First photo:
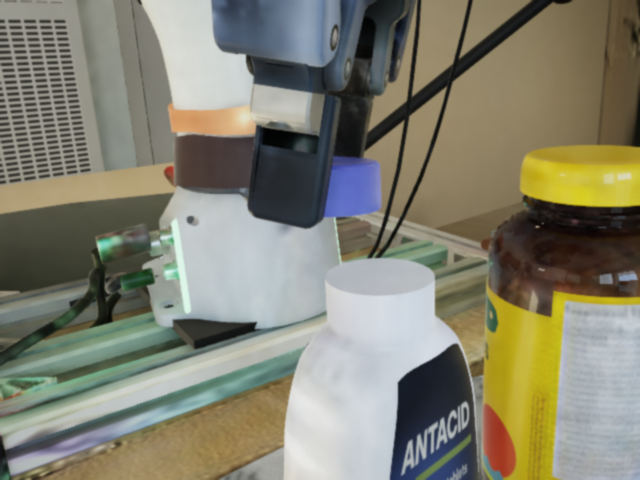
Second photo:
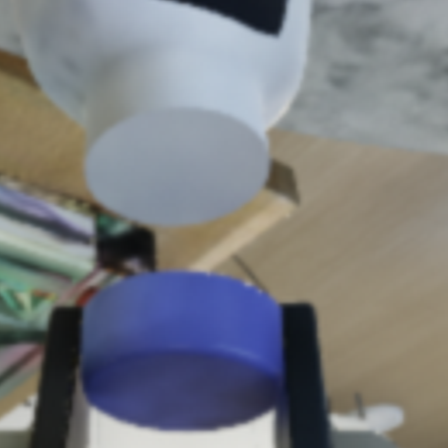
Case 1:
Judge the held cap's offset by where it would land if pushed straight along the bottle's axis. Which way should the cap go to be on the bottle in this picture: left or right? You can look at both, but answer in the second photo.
right
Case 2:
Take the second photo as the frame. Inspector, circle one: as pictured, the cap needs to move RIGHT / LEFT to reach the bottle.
Right
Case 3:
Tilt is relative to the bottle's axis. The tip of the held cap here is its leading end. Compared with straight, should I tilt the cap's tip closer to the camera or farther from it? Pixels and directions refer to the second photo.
Closer to the camera.
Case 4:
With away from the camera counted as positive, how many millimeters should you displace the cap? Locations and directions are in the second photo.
-19.5 mm
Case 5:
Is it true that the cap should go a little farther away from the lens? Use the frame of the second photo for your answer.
No
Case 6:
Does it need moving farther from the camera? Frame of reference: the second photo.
No.
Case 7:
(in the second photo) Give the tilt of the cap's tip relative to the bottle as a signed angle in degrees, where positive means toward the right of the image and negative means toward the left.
+5°
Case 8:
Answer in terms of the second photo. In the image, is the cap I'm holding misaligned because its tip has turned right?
Yes
